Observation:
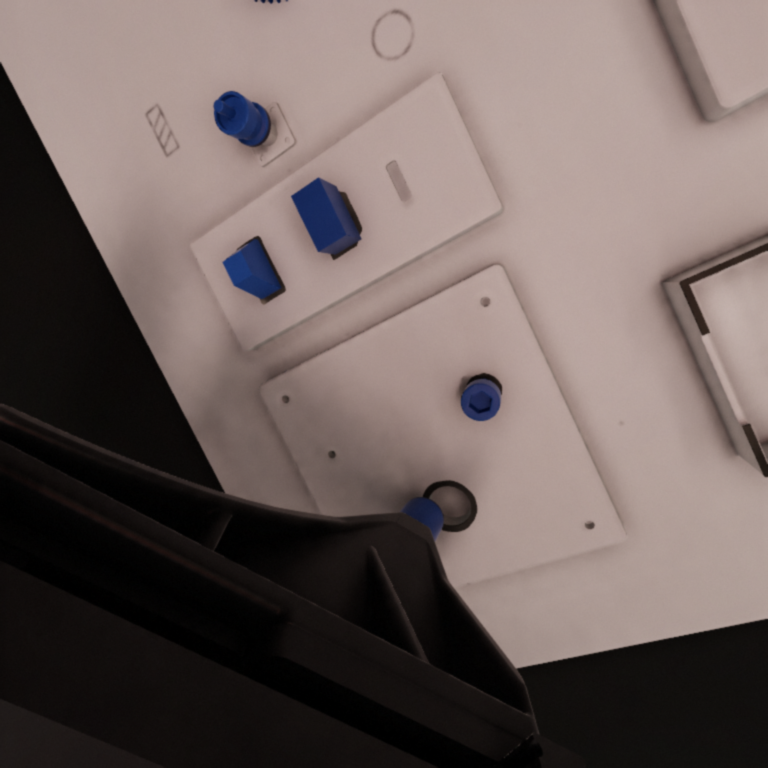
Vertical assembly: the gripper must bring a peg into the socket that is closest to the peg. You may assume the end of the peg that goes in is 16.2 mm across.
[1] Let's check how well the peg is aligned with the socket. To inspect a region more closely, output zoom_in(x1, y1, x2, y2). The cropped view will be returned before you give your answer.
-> zoom_in(360, 440, 510, 590)
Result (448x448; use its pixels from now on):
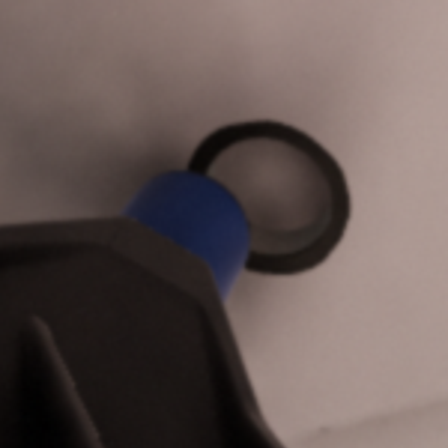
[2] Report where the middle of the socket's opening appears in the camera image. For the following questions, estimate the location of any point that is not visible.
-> (267, 198)
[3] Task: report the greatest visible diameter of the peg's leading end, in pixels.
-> 131
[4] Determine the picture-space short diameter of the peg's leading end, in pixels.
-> 115
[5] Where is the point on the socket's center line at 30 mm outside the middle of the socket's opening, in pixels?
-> (226, 317)
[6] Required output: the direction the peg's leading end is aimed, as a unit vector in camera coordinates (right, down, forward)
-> [0.33, -0.12, 0.94]
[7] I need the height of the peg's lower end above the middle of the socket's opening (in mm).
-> 11.0
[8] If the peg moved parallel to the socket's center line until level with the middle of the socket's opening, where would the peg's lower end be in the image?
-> (205, 191)
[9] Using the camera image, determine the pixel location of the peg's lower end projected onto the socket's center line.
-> (253, 238)
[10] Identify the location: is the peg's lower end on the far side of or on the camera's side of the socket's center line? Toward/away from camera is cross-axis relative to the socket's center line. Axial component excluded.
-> Far side
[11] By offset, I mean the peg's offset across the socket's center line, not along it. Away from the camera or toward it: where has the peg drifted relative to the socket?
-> Away from it
